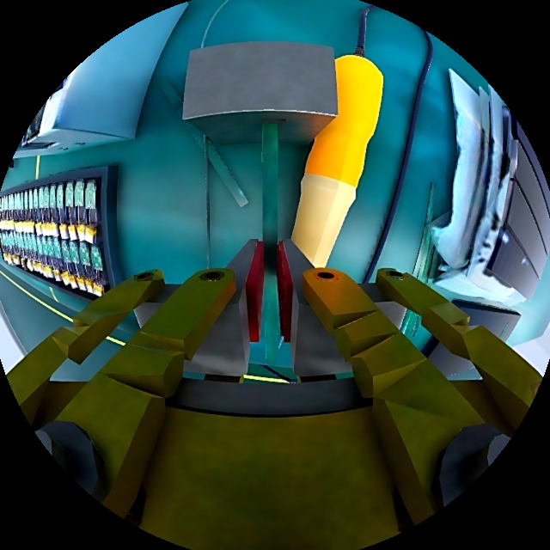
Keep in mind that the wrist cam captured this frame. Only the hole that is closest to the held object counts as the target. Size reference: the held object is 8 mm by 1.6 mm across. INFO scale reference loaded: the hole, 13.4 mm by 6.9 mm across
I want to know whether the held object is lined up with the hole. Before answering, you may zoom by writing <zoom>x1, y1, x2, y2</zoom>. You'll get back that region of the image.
<zoom>220, 80, 320, 180</zoom>
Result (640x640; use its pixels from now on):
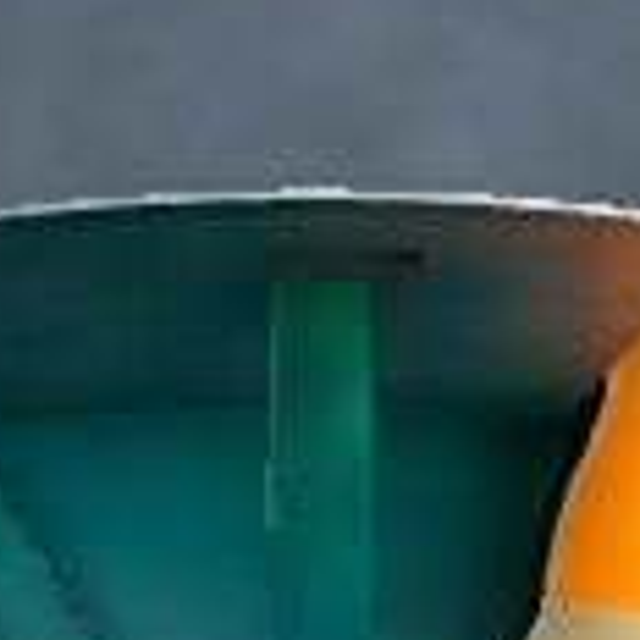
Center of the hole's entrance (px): [343, 262]
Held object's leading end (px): [320, 281]
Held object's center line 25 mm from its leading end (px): [320, 557]
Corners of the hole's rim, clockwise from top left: [256, 249], [432, 251], [425, 276], [260, 275]
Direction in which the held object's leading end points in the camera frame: [0.00, -0.93, -0.36]
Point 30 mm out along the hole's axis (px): [341, 610]
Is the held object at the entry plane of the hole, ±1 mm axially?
Yes
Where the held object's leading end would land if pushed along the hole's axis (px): [320, 275]
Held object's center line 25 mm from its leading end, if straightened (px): [318, 561]
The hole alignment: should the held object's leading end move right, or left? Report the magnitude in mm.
Right, 1.8 mm
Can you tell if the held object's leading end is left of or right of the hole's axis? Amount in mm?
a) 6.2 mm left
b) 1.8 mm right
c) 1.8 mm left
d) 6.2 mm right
c
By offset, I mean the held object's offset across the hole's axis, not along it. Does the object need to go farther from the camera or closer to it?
Closer to the camera, by 3.6 mm.
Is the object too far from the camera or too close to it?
Too far from the camera, by 3.6 mm.
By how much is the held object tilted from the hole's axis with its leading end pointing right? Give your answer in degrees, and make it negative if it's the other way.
0
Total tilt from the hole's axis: 5 degrees
